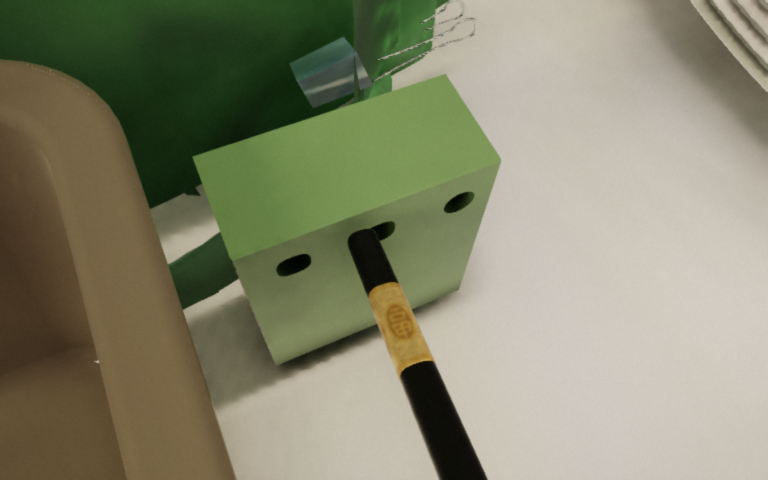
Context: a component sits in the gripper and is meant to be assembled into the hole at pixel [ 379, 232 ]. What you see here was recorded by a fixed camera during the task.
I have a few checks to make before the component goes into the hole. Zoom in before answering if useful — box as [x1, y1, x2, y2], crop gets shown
[270, 160, 470, 360]
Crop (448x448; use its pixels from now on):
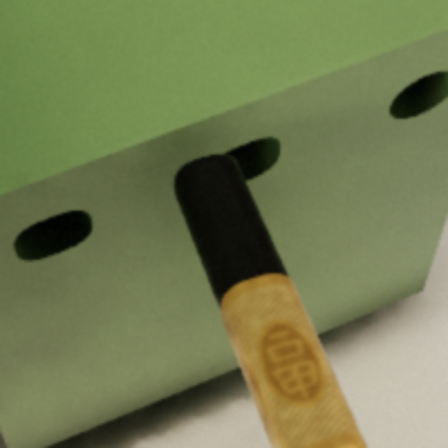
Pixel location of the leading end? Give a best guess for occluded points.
[205, 176]
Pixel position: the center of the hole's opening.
[244, 163]
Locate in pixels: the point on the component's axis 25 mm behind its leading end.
[285, 366]
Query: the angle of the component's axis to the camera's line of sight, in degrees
45 degrees
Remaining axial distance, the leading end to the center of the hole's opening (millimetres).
4 mm
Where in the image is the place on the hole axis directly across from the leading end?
[260, 195]
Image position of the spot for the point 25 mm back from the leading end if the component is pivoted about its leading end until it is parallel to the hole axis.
[314, 399]
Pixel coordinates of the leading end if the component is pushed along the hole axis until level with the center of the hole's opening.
[188, 143]
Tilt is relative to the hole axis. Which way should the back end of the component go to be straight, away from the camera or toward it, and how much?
Away from the camera, 19 degrees.
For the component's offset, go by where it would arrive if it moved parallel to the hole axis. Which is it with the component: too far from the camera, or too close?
Too close to the camera, 10 mm.
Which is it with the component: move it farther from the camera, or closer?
Move it farther from the camera, 10 mm.
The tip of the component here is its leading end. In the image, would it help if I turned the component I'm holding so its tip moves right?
No
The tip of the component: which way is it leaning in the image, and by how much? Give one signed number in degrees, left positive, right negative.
-2°
